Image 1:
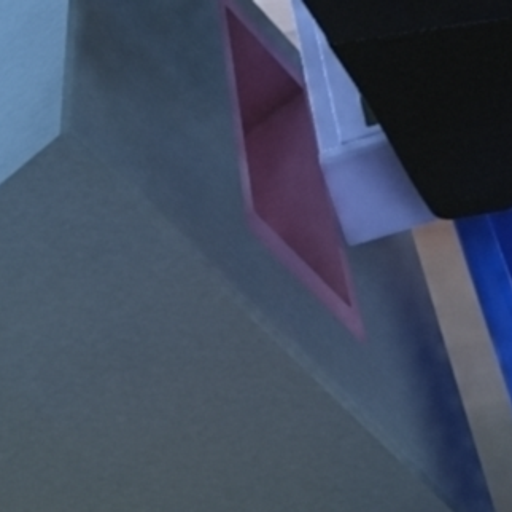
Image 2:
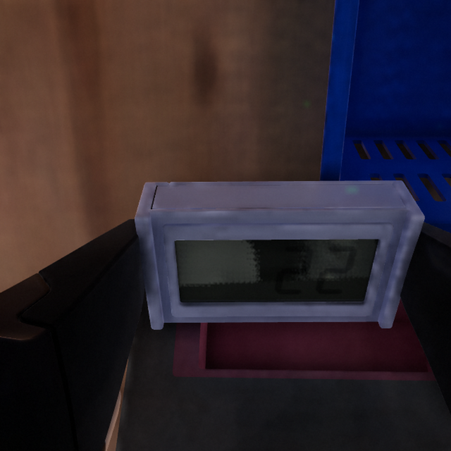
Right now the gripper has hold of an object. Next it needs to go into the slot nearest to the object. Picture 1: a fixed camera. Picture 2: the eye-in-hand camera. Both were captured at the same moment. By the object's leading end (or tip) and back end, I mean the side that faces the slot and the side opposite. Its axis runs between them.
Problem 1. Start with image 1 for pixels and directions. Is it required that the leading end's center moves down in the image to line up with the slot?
yes
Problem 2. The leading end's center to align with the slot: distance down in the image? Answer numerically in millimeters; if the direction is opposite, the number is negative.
1.9
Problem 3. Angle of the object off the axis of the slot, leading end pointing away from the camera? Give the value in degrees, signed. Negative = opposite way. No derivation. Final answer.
-9
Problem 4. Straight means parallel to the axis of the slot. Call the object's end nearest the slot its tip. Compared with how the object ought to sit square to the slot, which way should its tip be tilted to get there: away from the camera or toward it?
Away from the camera
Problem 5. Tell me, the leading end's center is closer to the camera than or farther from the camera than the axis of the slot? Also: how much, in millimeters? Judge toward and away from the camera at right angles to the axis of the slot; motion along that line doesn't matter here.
14.6 mm farther
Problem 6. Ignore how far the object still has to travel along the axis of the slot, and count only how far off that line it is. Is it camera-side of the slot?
No.
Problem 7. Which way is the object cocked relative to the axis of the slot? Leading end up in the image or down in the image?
up
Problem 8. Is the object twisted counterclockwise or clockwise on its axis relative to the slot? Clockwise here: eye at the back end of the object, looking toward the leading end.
counterclockwise
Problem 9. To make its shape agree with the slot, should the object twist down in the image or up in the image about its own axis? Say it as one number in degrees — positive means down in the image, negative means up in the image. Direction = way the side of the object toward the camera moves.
-2
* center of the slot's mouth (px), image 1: (281, 141)
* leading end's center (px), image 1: (313, 100)
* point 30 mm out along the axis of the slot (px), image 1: (456, 7)
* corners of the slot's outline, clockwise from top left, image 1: (224, 3), (303, 88), (352, 310), (253, 211)
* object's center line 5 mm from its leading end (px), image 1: (345, 90)
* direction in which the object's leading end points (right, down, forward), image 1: [-0.93, 0.27, 0.25]
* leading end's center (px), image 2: (269, 307)
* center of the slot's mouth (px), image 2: (324, 331)
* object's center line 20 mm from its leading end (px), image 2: (273, 246)
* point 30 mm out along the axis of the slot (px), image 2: (345, 280)
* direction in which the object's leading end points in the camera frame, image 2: [0.01, 0.81, 0.58]
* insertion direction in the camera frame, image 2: [0.04, 0.54, 0.84]
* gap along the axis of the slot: 4.0 mm
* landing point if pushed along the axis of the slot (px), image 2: (268, 313)
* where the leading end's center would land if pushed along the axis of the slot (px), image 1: (292, 116)
